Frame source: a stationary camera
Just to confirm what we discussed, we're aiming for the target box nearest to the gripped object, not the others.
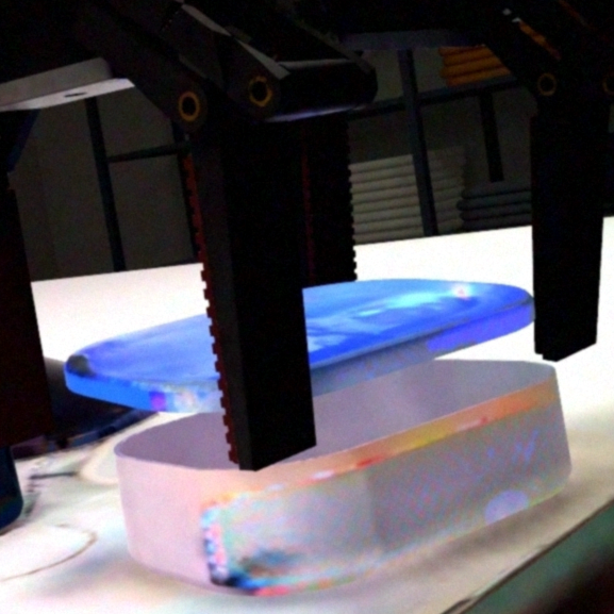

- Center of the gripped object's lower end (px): [303, 345]
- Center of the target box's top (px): [336, 406]
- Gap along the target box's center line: 20.4 mm
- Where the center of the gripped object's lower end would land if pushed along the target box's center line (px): [314, 413]

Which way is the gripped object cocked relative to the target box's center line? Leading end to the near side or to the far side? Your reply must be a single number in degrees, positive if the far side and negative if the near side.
4

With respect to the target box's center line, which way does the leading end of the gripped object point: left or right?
Left

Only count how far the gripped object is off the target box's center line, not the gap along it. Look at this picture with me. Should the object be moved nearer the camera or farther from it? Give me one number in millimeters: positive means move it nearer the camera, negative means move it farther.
-5.0 mm

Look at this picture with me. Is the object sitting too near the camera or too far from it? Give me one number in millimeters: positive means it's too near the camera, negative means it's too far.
+5.0 mm
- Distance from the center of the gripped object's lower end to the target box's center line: 8.5 mm
